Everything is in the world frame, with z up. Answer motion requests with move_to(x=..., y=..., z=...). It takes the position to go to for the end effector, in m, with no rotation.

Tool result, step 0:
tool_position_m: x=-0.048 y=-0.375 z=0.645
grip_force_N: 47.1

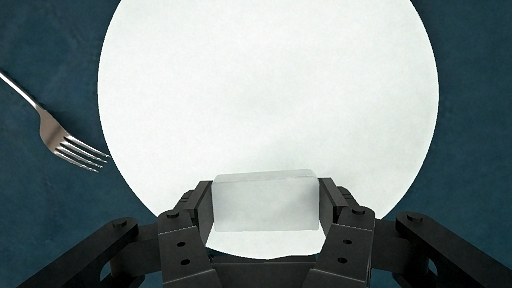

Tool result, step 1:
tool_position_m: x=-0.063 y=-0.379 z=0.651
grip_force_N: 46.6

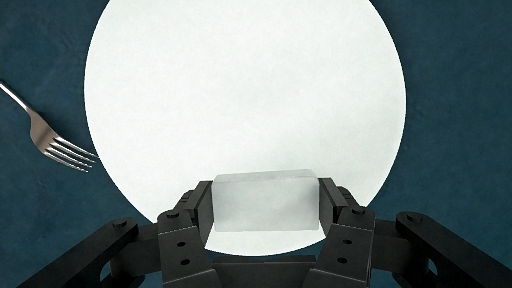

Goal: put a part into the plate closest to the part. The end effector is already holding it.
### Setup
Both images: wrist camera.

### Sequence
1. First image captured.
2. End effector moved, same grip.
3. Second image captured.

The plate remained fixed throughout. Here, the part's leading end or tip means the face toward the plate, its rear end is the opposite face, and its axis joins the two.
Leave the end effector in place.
move_to(x=-0.063, y=-0.379, z=0.651)
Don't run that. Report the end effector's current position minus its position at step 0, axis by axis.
x=-0.015 y=-0.004 z=0.006
